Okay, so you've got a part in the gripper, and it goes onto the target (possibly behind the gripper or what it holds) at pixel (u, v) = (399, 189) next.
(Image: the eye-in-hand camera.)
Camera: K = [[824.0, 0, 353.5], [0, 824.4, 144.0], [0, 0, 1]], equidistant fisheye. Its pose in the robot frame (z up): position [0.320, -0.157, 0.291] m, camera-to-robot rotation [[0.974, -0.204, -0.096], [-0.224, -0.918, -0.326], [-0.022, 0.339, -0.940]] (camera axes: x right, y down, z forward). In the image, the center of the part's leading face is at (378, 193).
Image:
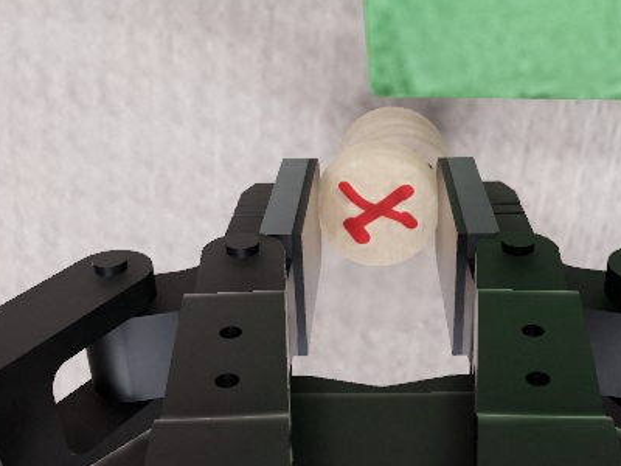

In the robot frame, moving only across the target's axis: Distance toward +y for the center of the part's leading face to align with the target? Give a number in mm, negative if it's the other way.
-2.6

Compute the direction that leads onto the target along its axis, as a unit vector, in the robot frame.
[0.00, 0.00, -1.00]

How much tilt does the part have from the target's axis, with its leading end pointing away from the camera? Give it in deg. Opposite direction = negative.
+1

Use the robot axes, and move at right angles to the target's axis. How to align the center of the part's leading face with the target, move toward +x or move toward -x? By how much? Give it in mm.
4.1 mm +x

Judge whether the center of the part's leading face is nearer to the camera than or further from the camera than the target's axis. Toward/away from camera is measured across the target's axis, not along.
nearer

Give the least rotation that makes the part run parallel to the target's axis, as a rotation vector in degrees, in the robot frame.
[1, 0, 0]

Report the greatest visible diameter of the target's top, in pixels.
111

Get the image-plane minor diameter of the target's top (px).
102

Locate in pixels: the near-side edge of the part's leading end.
(375, 138)

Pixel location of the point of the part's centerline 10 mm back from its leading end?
(378, 213)

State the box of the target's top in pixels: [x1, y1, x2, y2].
[344, 136, 455, 240]

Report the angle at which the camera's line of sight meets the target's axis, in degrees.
23

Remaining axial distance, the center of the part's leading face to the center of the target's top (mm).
5.9 mm

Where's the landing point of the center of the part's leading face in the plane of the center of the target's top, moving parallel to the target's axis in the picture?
(378, 182)
